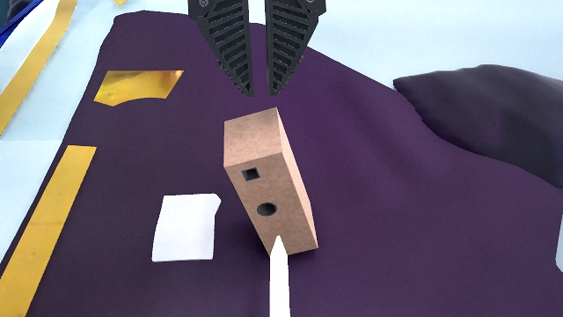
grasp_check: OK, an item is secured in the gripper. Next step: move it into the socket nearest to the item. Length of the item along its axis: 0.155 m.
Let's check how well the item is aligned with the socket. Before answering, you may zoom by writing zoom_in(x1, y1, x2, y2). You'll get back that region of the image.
zoom_in(200, 160, 340, 300)
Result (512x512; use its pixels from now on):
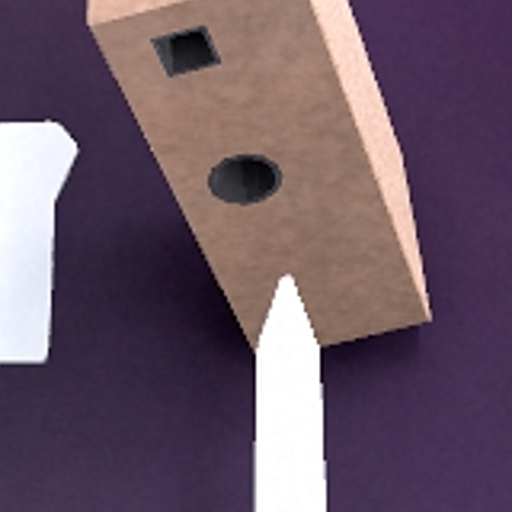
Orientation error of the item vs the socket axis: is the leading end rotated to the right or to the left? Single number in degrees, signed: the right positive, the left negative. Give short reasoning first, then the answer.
Leading end at (286, 278)
30 mm back along its center line: (289, 430)
If it were straight, that would be at (304, 461)
The difference has a component of 13.2 px to the left
At about 7.7 px/mm, that's 13.2 / 7.7 = 1.7 mm
Its rear end leans asin(1.7 / 30) = 3° that way, so its leading end points to the right
=> 3
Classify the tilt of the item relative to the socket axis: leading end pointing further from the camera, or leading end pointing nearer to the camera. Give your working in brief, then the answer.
Leading end at (286, 278)
30 mm back along its center line: (289, 430)
If it were straight, that would be at (304, 461)
The difference has a component of 27.2 px nearer to the camera
At about 4.32 px/mm, that's 27.2 / 4.32 = 6.3 mm
Its rear end leans asin(6.3 / 30) = 12° that way, so its leading end points further from the camera
=> further
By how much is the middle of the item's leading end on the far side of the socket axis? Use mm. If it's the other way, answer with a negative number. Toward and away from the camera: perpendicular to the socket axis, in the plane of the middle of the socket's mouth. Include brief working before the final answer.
Leading end at (286, 278), socket at (245, 179)
Gap along the axis ≈ 25.0 mm
Pushed straight in, it lands at (273, 150)
Its miss has a component of 26.6 px nearer to the camera
Scale that way ≈ 4.31 px/mm
Offset = 26.6 / 4.31 = 6.2 mm
=> -6.2
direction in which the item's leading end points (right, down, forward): [-0.02, -0.50, 0.87]
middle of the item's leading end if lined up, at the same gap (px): (255, 308)
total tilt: 13°
